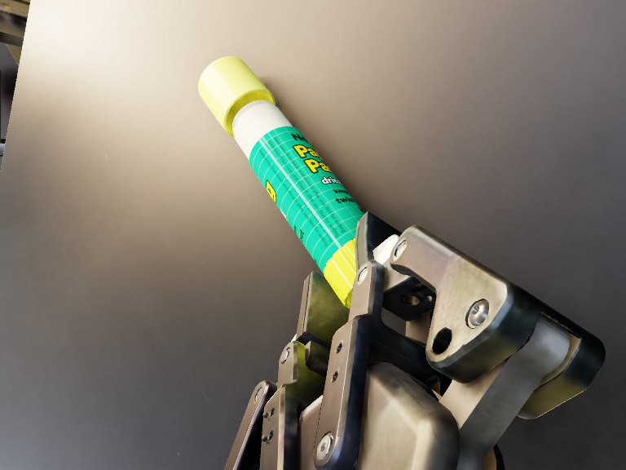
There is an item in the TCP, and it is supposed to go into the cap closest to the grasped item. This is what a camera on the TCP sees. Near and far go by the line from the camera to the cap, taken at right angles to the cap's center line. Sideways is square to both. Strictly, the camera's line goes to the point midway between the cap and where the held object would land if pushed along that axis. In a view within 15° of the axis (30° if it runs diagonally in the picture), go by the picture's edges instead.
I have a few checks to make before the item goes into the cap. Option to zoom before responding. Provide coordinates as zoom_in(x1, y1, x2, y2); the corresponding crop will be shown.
zoom_in(190, 70, 390, 270)
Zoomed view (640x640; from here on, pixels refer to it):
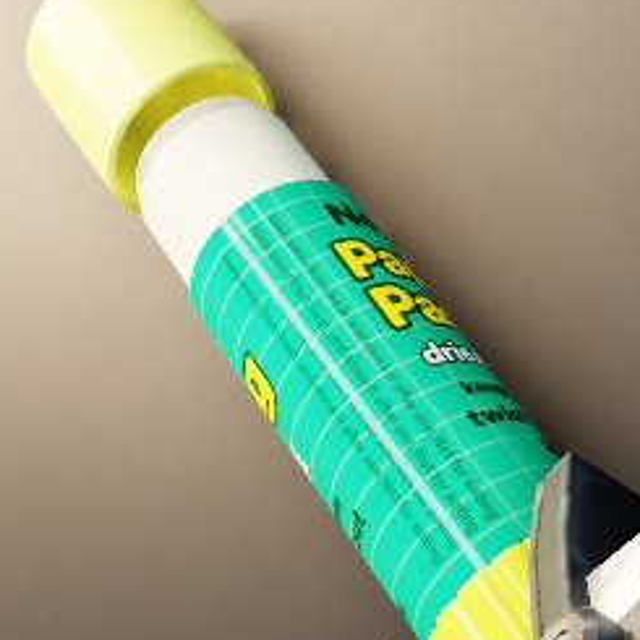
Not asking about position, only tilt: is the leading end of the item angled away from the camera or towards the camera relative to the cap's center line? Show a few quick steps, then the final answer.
Leading end at (204, 159)
50 mm back along its center line: (360, 371)
If it were straight, that would be at (373, 372)
The difference has a component of 8.3 px towards the camera
At about 3.53 px/mm, that's 8.3 / 3.53 = 2.4 mm
Its tail end leans asin(2.4 / 50) = 3° that way, so its leading end points away from the camera
=> Away
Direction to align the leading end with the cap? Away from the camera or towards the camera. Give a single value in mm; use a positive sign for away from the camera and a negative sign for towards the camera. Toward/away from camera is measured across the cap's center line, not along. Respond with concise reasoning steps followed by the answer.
Leading end at (204, 159), cap at (193, 142)
Gap along the axis ≈ 2.5 mm
Pushed straight in, it lands at (197, 149)
Its miss has a component of 8.0 px away from the camera
Scale that way ≈ 4.21 px/mm
Offset = 8.0 / 4.21 = 1.9 mm
=> -1.9
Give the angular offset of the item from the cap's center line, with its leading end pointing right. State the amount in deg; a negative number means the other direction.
2
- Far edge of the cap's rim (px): (228, 186)
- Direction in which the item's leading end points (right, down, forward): [-0.51, -0.72, 0.47]
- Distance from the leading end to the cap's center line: 1.9 mm
